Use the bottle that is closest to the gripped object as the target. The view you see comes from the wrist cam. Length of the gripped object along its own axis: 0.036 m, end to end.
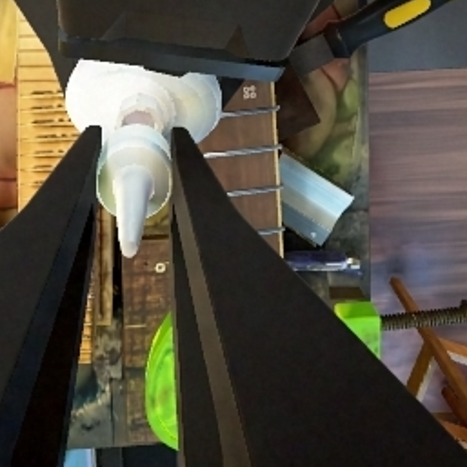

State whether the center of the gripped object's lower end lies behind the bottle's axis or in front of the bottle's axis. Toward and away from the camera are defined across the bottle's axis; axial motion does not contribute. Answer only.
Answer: behind

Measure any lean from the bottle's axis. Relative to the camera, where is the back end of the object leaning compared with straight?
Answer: Toward the camera

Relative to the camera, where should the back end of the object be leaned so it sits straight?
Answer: Away from the camera
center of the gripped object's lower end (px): (135, 161)
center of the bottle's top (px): (138, 127)
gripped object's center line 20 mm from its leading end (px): (132, 202)
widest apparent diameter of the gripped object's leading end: 75 px
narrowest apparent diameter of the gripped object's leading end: 72 px
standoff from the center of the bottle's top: 12.5 mm
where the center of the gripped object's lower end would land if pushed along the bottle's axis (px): (138, 136)
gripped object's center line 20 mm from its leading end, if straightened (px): (129, 216)
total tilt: 8°
